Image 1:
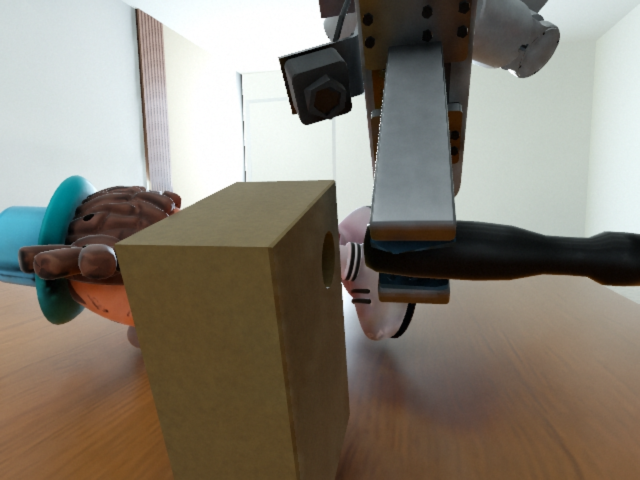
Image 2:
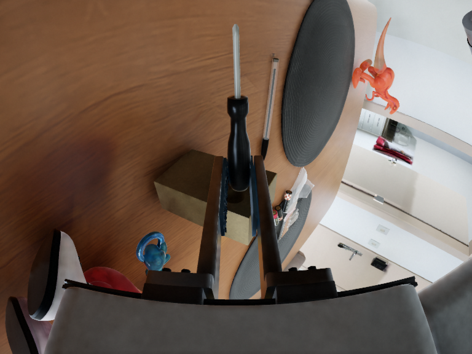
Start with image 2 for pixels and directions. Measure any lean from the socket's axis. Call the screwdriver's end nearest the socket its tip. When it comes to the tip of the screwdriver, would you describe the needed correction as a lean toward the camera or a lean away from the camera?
Away

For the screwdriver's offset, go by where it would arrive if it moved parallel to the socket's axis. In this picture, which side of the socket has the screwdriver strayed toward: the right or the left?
It has strayed toward the right.

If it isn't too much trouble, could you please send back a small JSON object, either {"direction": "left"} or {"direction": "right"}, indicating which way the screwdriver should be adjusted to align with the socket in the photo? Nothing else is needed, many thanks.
{"direction": "left"}

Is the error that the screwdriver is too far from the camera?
No

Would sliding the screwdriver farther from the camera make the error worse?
No
